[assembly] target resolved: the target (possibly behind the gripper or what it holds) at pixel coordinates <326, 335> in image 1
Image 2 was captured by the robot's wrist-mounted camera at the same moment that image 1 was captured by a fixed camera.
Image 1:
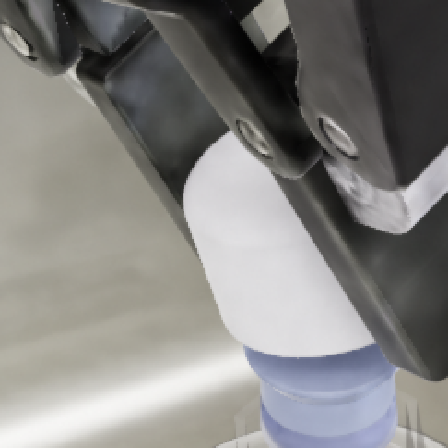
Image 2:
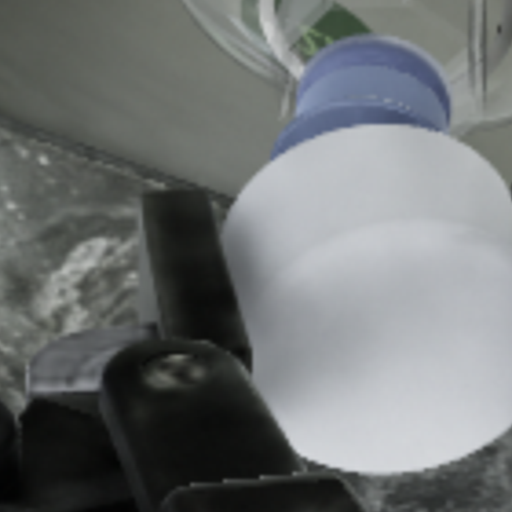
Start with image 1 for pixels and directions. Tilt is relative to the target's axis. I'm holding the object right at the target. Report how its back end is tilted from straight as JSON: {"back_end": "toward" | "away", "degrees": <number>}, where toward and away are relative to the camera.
{"back_end": "away", "degrees": 8}
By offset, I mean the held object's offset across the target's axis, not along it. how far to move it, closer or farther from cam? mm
closer, 3.6 mm
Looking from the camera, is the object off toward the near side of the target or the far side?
Far side
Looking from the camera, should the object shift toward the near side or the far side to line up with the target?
Near side
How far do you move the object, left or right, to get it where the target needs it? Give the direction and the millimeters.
2.6 mm left
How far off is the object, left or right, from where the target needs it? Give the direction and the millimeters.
2.6 mm right
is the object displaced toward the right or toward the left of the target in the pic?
toward the right
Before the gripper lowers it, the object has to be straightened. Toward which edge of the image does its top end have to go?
Right
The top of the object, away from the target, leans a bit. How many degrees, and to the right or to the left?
14° to the left
